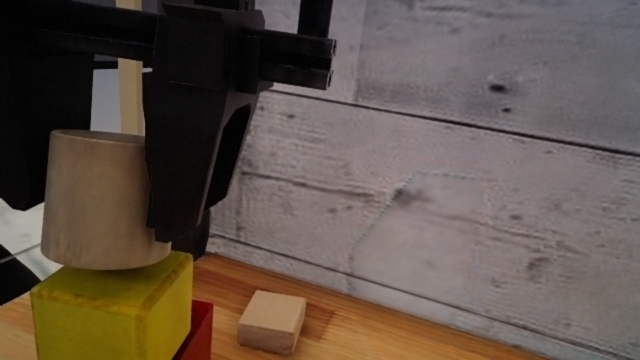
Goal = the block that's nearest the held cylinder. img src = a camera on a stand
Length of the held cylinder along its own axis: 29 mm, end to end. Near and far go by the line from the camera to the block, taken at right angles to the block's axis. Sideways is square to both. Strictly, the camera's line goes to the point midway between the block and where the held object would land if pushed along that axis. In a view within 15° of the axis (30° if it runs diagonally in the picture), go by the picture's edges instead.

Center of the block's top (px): (119, 267)
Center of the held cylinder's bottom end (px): (109, 249)
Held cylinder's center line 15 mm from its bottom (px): (115, 192)
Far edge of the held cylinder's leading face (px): (107, 232)
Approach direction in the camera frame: [-0.12, 0.94, 0.33]
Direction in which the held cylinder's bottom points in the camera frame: [-0.17, 0.98, 0.12]
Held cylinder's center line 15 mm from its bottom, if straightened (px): (106, 195)
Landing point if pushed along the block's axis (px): (110, 272)
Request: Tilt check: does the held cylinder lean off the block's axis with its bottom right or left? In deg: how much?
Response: 8° left
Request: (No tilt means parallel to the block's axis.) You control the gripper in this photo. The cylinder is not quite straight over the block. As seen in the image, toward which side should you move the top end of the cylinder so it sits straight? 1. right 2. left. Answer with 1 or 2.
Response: 2
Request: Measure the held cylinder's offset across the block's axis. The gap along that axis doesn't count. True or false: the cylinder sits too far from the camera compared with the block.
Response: False
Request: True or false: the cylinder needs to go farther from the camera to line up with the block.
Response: True
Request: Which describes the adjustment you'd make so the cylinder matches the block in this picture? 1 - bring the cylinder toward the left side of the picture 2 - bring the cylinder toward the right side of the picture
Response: 2
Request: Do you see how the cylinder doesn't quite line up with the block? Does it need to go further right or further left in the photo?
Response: It needs to go further right.
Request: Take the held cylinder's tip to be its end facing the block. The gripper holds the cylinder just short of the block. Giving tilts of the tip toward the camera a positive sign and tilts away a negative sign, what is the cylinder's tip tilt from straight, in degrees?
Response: +10°
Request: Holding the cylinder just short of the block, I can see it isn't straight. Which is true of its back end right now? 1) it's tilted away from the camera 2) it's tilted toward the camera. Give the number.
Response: 1
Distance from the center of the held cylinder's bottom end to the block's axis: 2.8 mm
